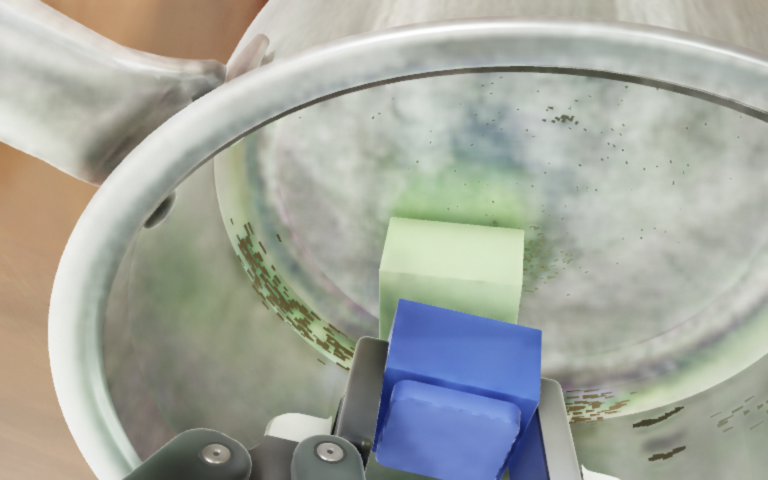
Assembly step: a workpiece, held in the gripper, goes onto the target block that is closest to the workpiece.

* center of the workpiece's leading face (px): (455, 357)
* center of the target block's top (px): (446, 328)
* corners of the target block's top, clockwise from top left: (378, 269), (523, 284), (508, 382), (377, 367)
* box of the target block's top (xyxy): [377, 269, 523, 382]
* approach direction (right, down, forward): [0.14, -0.64, 0.76]

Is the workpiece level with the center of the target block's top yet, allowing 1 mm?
no
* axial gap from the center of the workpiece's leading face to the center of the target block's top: 6 mm
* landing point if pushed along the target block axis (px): (457, 337)
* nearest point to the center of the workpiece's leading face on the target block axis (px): (443, 348)
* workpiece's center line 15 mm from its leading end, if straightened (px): (449, 408)

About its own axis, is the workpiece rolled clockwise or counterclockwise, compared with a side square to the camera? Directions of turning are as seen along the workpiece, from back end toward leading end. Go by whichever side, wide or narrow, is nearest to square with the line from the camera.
clockwise

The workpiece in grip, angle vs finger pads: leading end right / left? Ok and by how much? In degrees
0.7° right

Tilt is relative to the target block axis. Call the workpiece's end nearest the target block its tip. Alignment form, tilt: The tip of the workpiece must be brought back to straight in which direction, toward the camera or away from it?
The tip must be brought back 4.1° away from the camera.

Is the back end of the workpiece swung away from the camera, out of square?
Yes

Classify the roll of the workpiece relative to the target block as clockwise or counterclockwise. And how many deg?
9.4° clockwise

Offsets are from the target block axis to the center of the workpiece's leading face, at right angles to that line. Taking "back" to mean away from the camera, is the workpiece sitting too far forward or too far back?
too far back

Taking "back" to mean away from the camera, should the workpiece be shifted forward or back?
forward

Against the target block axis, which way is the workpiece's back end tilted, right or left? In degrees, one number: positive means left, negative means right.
+0.5

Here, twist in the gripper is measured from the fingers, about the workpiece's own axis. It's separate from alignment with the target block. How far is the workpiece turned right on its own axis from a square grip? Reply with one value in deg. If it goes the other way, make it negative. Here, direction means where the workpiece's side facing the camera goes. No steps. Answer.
-1.4
